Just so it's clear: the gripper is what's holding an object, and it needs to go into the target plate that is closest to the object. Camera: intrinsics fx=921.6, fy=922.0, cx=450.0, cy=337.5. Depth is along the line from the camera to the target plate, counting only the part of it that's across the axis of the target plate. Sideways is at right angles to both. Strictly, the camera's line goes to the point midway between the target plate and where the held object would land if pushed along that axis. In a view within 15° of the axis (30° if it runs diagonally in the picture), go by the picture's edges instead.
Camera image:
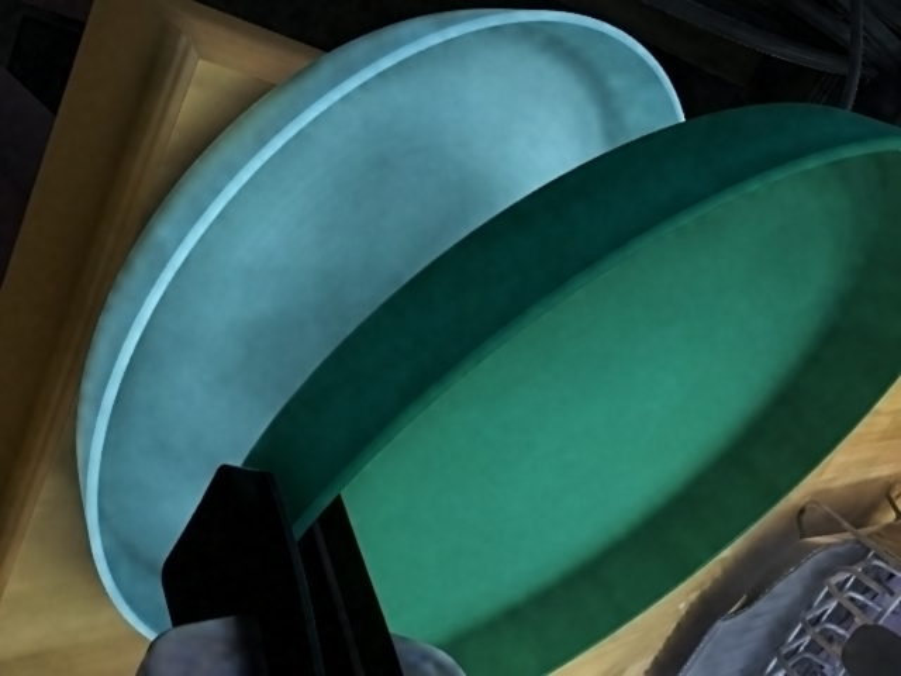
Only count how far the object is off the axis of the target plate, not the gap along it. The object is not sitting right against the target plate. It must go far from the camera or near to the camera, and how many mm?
Far from the camera, by 9.9 mm.
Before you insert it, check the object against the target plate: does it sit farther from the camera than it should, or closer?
Closer
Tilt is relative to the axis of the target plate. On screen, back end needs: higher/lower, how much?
Higher, 12°
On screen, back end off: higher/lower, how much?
Lower, 12°
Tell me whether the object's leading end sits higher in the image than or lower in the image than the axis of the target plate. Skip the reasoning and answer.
higher
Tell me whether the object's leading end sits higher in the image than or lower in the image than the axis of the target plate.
higher
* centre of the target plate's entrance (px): (449, 381)
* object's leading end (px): (564, 433)
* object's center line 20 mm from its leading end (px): (619, 504)
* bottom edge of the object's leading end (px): (278, 666)
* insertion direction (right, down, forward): [-0.64, -0.52, 0.56]
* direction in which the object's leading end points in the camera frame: [-0.51, -0.69, 0.52]
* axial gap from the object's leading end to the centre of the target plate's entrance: 38.5 mm
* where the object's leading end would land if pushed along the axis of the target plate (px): (452, 343)
